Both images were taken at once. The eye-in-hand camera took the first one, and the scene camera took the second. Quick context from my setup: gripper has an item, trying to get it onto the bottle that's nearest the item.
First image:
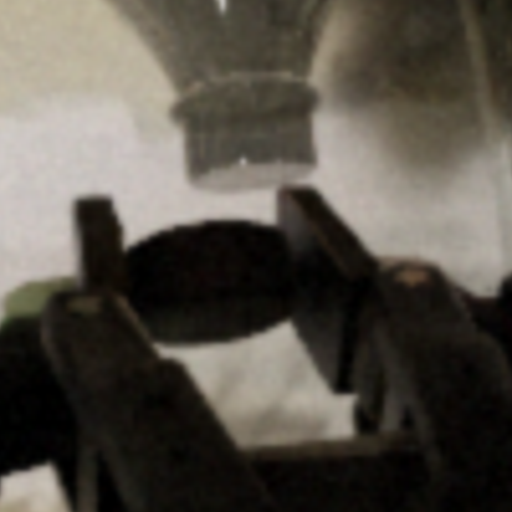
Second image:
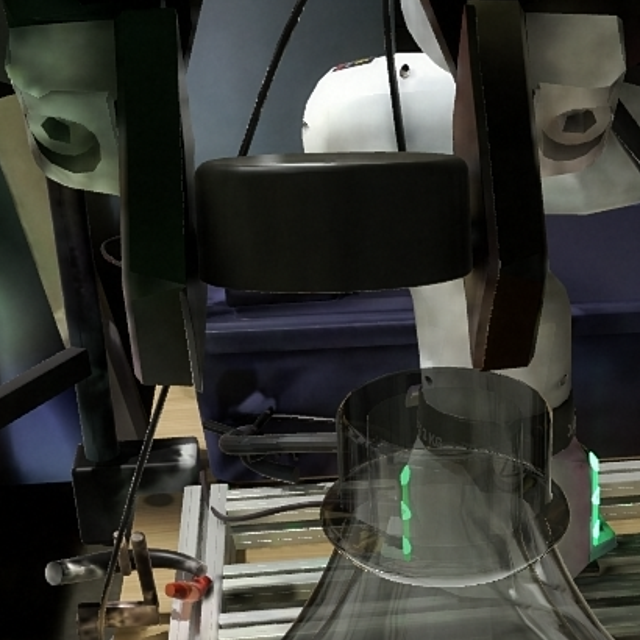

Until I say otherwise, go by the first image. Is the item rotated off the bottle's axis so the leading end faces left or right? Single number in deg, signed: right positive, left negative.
-3.6
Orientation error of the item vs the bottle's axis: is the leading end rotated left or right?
Left
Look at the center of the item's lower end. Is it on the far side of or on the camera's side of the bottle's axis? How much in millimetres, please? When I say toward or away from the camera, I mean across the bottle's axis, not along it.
7 mm to the camera's side
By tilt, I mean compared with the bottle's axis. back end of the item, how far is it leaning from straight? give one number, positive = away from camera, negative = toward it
-11.8°
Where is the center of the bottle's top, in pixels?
(252, 178)
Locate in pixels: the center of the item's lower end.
(203, 254)
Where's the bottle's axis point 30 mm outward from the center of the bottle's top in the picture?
(264, 340)
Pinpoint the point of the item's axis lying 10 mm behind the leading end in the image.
(210, 308)
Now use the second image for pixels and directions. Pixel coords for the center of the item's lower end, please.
(337, 274)
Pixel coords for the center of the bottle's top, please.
(443, 404)
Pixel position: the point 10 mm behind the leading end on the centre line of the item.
(333, 183)
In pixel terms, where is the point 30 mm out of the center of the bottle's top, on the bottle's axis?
(436, 144)
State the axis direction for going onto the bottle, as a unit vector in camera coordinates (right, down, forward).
[0.00, 0.90, 0.44]
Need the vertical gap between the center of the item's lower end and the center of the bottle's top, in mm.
14
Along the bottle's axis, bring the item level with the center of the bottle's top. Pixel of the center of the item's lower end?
(343, 394)
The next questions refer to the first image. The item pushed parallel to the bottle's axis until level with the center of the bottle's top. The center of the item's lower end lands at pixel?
(198, 174)
